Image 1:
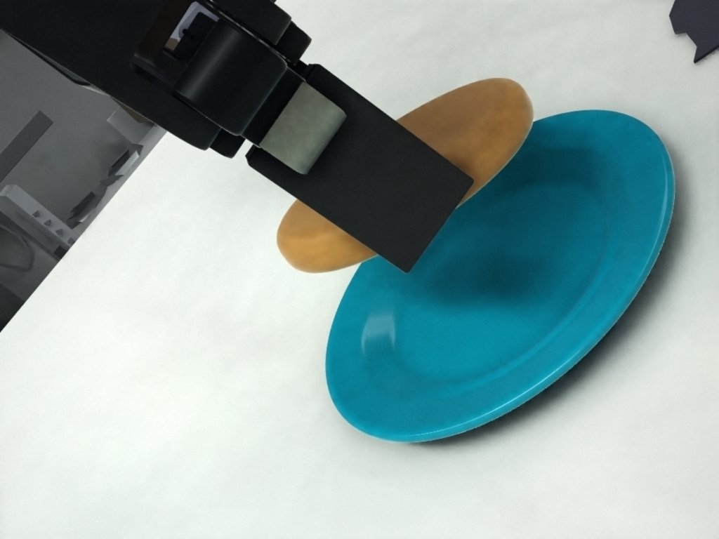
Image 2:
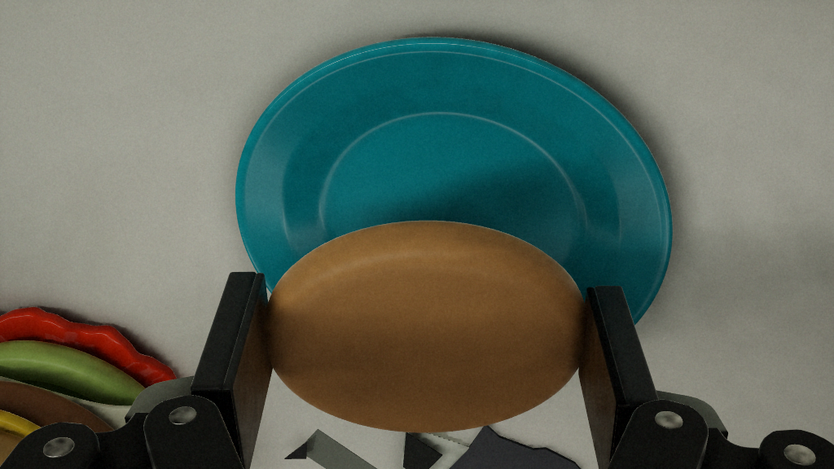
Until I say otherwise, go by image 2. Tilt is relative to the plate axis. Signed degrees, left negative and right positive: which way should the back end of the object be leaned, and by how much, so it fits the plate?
-10°

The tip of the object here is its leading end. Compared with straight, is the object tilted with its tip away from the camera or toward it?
It's tilted with its tip toward the camera.

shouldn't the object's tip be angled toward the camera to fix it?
no

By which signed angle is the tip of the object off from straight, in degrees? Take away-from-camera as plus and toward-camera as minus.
-9°
